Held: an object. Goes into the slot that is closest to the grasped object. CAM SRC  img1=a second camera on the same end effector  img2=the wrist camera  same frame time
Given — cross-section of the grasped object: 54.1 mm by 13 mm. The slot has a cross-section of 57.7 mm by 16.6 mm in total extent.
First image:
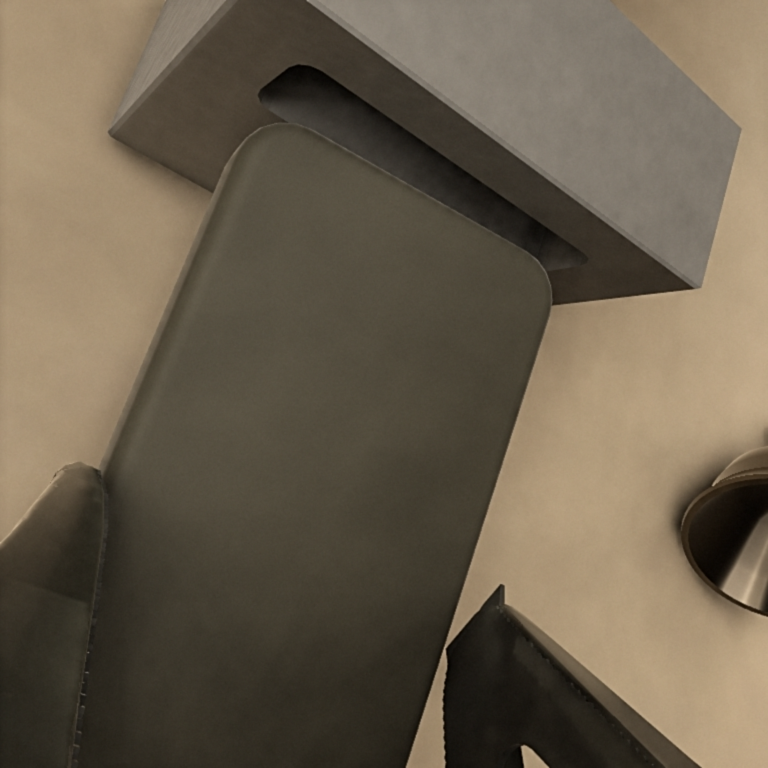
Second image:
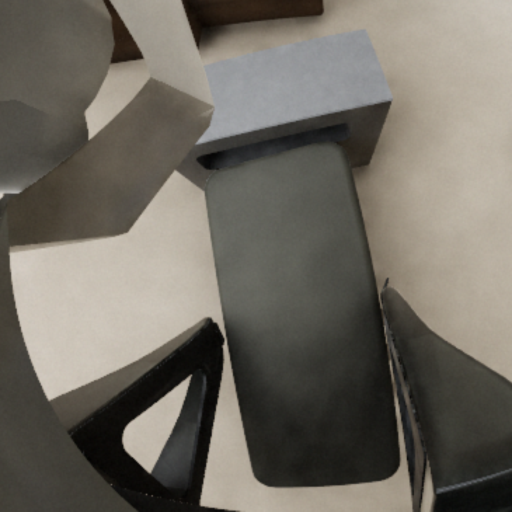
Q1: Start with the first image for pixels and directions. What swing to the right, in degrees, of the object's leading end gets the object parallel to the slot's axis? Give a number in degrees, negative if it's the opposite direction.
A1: -1
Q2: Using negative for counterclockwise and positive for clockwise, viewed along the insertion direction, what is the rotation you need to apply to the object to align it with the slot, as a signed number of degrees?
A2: +8°
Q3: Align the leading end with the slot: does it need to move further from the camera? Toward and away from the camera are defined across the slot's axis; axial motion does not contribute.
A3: No
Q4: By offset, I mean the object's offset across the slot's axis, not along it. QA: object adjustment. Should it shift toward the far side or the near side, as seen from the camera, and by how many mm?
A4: Near side, 0.7 mm
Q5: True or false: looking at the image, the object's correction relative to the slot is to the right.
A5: True
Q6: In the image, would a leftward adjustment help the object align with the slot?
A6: No
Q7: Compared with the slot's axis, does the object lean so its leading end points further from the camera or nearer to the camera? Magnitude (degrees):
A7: 1° nearer
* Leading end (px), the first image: (411, 200)
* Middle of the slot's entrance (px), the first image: (434, 185)
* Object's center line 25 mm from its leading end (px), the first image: (357, 350)
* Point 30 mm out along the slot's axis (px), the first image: (373, 366)
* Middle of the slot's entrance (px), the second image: (275, 147)
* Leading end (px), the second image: (272, 158)
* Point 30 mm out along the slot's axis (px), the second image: (291, 227)
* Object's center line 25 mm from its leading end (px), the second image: (284, 224)
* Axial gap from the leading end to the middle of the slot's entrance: 3.2 mm
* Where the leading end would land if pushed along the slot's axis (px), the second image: (270, 150)
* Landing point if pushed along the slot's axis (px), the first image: (418, 181)
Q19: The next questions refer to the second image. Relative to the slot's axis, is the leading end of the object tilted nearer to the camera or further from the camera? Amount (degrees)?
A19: 1° nearer
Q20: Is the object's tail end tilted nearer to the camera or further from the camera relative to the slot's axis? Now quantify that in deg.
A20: 1° further
